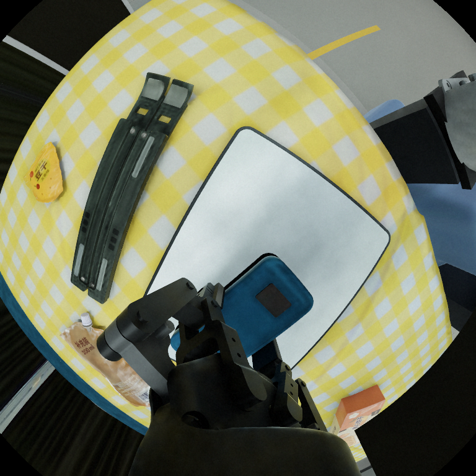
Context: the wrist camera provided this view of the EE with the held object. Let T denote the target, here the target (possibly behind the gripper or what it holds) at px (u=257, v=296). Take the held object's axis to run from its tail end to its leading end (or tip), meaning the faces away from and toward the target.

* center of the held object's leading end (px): (238, 314)
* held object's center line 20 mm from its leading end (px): (239, 326)
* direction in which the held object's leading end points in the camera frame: [-0.02, -0.13, 0.99]
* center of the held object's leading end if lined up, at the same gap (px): (263, 326)
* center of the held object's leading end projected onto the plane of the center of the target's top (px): (238, 285)
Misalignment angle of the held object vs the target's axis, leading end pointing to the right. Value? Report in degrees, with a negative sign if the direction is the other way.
-1
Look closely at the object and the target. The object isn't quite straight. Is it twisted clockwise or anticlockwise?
clockwise
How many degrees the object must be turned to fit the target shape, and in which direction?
17° counterclockwise
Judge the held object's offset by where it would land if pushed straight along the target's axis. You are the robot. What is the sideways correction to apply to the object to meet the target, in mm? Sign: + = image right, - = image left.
+19.9 mm
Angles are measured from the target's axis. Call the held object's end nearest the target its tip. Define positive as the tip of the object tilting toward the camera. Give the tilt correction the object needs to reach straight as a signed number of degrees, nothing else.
4
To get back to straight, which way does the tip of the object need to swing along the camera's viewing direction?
Toward the camera
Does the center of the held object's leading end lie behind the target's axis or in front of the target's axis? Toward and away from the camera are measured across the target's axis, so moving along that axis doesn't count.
in front
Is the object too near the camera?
Yes
